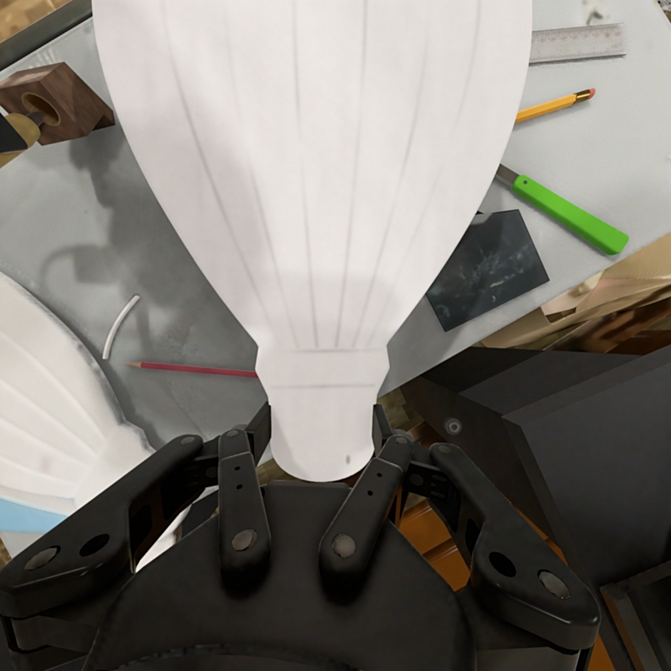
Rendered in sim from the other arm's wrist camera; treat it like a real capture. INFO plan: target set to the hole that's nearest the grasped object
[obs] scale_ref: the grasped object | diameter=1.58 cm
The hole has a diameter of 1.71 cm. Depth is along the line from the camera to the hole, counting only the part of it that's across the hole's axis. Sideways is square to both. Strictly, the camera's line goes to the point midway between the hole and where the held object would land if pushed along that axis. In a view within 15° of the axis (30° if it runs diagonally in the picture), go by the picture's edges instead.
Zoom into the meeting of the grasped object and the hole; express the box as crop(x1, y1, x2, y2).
crop(0, 70, 100, 170)
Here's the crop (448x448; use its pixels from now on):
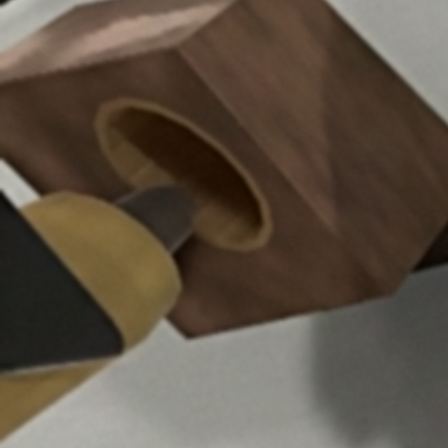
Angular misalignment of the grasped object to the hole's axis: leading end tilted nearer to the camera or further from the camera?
nearer
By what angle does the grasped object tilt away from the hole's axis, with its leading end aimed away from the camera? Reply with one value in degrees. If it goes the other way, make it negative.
-8
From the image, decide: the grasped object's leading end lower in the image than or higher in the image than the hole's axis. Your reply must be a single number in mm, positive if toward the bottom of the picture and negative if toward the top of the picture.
+1.1
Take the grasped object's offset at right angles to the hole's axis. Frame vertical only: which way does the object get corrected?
Toward the top
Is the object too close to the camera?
No.
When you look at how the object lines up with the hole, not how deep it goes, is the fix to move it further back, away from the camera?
No
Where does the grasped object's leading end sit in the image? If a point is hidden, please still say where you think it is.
[183, 198]
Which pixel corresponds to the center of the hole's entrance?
[186, 178]
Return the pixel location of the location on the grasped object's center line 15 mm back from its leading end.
[133, 235]
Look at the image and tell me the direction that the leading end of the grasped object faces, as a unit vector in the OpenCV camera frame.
[-0.07, -0.88, 0.47]
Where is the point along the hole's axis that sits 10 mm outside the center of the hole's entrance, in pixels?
[162, 200]
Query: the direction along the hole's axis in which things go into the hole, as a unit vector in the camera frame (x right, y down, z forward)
[-0.21, -0.86, 0.47]
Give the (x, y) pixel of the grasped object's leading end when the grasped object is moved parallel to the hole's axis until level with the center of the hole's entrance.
[186, 195]
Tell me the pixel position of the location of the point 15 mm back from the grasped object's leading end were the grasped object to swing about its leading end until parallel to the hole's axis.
[146, 233]
